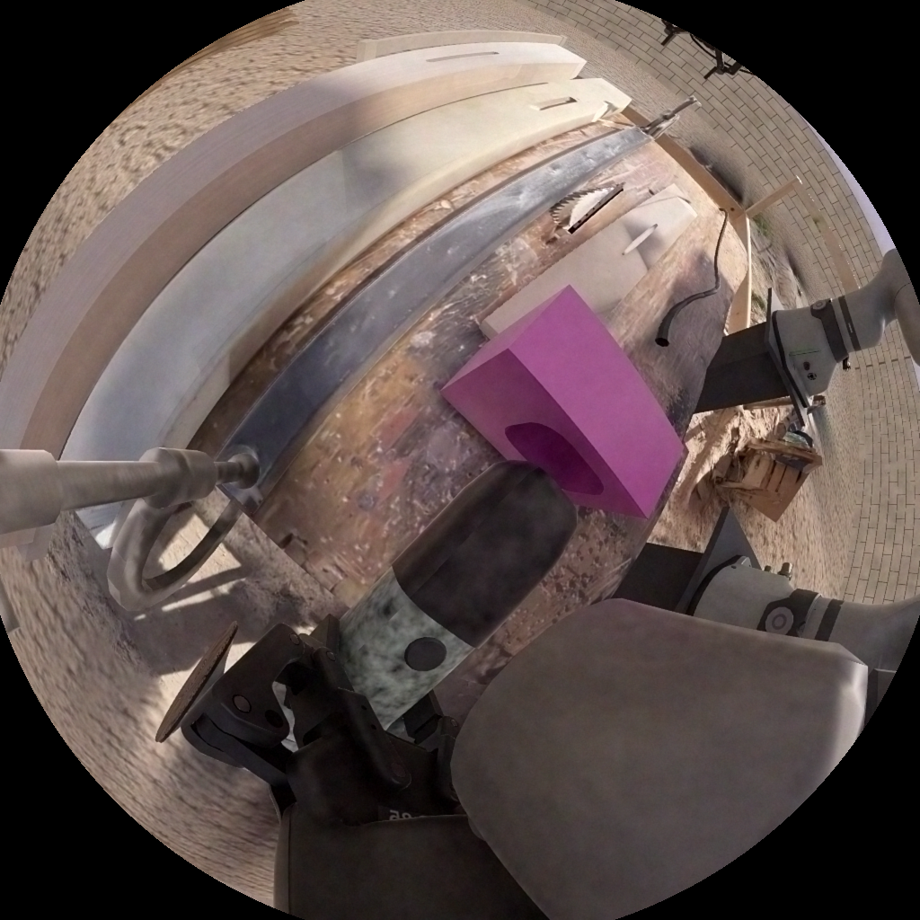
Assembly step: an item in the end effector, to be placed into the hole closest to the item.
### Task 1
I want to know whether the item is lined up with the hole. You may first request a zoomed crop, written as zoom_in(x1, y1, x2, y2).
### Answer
zoom_in(310, 340, 700, 730)
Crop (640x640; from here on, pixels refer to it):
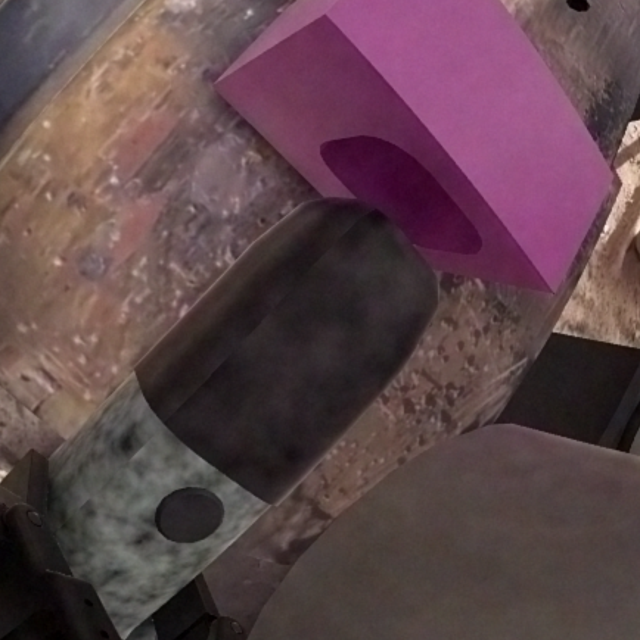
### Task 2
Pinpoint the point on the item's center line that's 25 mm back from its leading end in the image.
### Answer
x=332, y=297
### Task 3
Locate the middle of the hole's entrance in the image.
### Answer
x=397, y=198
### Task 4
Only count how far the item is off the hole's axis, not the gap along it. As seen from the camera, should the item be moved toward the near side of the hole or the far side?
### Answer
far
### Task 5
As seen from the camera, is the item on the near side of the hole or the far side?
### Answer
near
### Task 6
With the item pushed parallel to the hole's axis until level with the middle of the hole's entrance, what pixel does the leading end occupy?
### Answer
x=412, y=197
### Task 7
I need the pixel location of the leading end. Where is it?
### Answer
x=380, y=241
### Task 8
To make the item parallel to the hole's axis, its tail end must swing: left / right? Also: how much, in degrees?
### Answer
4° right
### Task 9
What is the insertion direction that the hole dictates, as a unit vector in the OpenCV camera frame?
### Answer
[0.63, -0.75, 0.20]
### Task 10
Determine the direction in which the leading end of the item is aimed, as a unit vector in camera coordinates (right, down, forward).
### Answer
[0.68, -0.71, 0.20]
